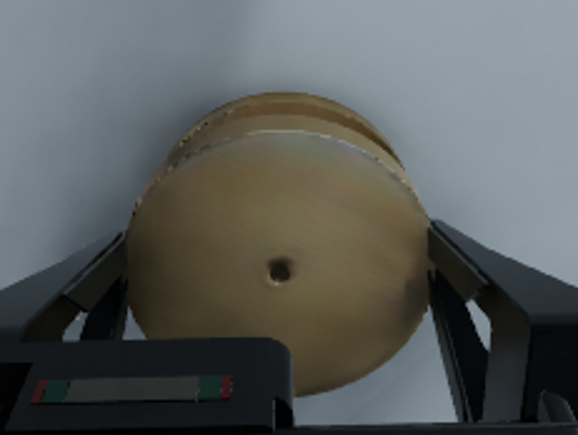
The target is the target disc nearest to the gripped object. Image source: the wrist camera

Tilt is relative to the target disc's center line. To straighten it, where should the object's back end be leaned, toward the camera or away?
It should be leaned toward the camera.

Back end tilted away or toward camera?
away

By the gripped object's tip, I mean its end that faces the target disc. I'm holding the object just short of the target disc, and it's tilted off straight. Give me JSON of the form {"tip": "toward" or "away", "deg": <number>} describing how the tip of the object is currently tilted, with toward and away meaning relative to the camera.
{"tip": "toward", "deg": 6}

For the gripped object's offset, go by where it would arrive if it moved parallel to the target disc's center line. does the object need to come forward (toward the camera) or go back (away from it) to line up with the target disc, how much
back, 5 mm

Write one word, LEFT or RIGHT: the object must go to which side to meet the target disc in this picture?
RIGHT

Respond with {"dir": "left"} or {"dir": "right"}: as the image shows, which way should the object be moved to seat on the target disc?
{"dir": "right"}

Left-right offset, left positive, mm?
1 mm
